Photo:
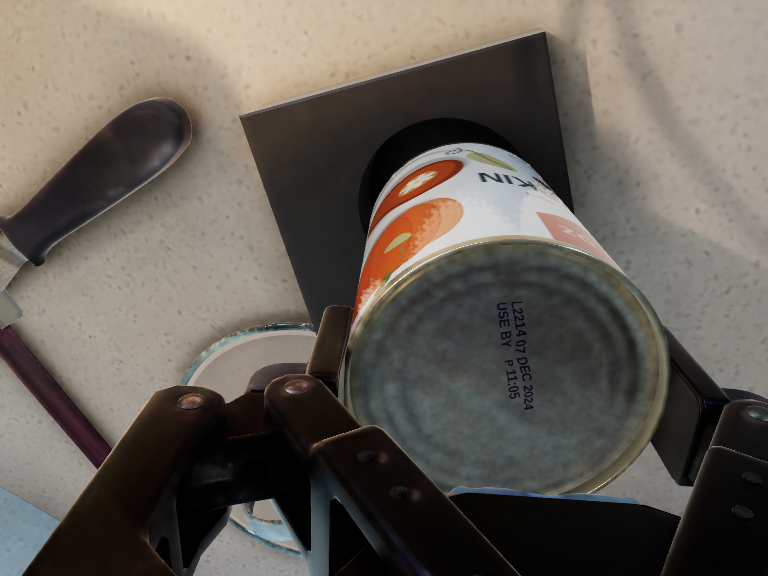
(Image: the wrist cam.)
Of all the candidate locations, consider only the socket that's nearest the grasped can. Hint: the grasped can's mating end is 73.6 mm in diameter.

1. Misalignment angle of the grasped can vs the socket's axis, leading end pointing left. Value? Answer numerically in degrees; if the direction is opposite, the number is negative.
7.3
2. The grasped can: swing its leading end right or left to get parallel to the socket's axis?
Right
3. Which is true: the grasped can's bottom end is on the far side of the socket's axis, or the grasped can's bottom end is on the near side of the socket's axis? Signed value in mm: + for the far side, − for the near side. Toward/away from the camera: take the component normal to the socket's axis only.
3
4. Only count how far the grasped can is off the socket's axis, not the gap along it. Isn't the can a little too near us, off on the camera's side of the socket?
No
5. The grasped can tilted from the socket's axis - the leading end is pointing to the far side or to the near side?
Far side
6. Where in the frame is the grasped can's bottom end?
(462, 236)
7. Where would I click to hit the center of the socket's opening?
(445, 208)
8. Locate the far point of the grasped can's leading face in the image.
(445, 320)
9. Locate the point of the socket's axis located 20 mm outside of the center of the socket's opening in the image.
(441, 224)
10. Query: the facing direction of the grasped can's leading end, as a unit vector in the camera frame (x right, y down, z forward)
[0.03, -0.39, 0.92]
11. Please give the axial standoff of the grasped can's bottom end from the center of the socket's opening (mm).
20 mm
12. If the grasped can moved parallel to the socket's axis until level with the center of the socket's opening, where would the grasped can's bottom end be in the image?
(465, 219)
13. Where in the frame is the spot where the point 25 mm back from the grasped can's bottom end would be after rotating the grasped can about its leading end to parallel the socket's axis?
(459, 261)
